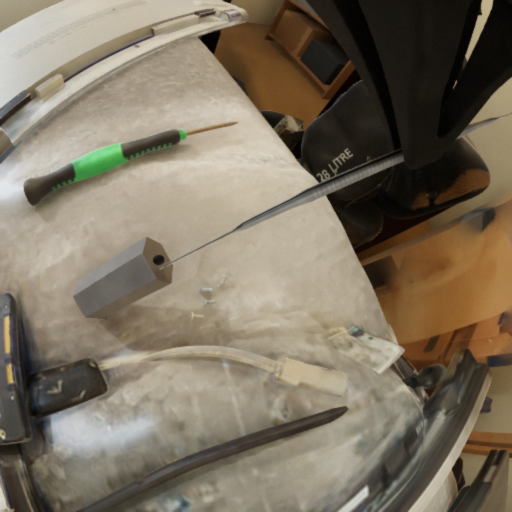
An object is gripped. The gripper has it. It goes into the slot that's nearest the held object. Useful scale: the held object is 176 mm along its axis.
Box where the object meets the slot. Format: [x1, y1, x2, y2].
[110, 210, 220, 320]
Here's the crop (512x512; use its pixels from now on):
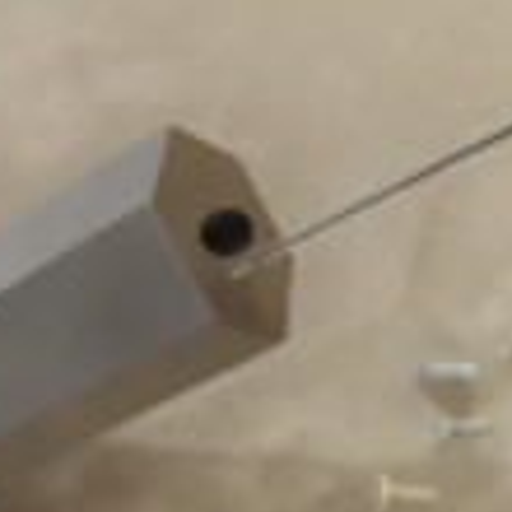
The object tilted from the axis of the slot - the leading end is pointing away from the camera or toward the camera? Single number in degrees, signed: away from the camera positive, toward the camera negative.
0
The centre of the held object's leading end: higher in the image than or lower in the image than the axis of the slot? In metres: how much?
Lower, 0.0028 m
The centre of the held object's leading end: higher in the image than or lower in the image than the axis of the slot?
Lower
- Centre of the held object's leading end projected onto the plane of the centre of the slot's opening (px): (220,278)
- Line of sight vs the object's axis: 61 deg
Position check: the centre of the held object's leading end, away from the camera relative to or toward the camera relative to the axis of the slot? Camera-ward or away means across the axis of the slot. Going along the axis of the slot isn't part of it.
Toward
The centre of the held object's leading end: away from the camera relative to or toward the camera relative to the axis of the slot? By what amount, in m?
Toward, 0.0044 m
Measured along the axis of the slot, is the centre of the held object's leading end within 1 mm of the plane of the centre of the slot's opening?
Yes
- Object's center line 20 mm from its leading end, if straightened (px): (459,153)
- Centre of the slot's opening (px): (228,232)
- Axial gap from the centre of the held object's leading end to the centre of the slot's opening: 0.0005 m
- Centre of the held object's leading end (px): (226,275)
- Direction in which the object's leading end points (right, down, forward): [-0.90, 0.42, 0.14]
